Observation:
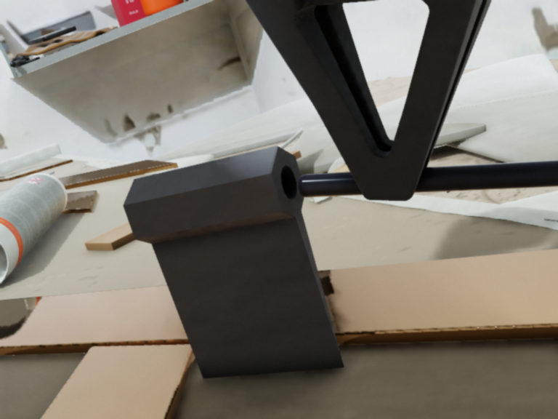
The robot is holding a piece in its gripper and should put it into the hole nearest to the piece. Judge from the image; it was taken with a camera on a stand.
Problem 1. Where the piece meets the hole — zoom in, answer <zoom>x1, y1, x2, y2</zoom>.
<zoom>280, 150, 390, 260</zoom>
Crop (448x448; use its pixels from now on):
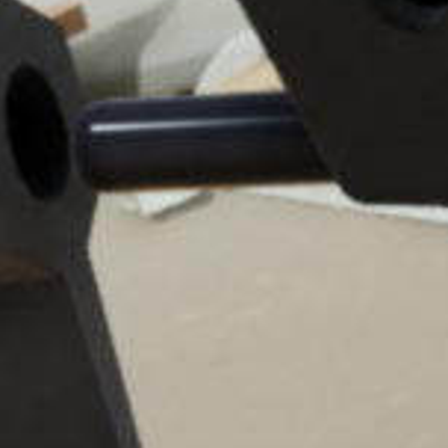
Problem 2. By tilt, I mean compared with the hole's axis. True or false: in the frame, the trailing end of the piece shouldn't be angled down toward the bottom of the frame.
True
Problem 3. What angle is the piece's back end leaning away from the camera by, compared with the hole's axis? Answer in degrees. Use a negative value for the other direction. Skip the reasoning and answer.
1
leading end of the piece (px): (83, 148)
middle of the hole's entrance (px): (37, 134)
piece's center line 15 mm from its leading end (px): (262, 139)
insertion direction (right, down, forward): [-0.89, 0.17, 0.43]
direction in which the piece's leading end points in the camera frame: [-0.91, 0.03, 0.41]
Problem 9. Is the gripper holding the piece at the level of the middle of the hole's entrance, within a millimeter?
no
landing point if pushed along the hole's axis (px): (42, 156)
